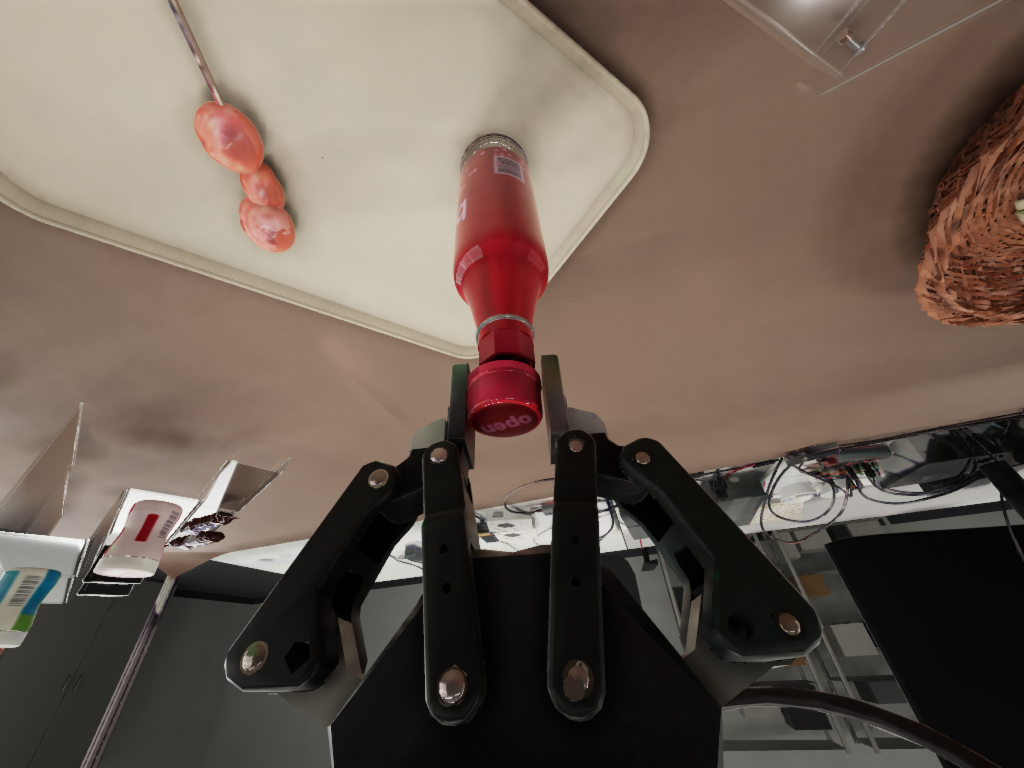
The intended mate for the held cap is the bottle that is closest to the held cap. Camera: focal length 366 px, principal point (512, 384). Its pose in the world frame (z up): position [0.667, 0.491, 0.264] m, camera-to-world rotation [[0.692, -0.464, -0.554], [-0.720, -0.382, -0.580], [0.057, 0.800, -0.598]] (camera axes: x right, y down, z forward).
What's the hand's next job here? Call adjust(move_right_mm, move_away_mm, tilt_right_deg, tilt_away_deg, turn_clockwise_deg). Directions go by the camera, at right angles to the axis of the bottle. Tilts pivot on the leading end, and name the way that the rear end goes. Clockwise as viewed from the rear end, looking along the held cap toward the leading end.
adjust(1.8, 0.5, 1, 0, 0)

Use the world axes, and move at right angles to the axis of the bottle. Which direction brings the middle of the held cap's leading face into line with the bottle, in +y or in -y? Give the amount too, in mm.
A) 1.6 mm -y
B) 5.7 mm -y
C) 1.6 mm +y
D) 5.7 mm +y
A

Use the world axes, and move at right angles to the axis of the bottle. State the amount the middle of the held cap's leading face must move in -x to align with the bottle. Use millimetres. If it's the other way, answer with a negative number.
-0.9

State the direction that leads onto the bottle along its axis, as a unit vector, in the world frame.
[0.00, 0.00, -1.00]

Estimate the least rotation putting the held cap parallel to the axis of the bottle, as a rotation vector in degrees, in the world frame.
[1, 1, 0]

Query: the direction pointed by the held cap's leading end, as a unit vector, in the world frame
[0.02, -0.01, -1.00]

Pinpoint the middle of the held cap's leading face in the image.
(503, 383)

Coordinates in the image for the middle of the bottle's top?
(507, 370)

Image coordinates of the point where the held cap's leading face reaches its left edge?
(466, 385)

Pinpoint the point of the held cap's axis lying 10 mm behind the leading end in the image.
(504, 404)

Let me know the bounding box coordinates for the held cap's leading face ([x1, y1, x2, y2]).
[467, 359, 540, 404]

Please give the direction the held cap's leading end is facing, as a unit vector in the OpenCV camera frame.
[-0.04, -0.80, 0.59]

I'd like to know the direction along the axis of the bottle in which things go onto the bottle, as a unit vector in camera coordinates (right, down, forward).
[-0.06, -0.80, 0.60]

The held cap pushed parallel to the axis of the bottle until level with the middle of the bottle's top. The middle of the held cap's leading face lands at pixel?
(503, 369)

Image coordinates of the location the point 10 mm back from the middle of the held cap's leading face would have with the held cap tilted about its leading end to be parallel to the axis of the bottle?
(505, 404)
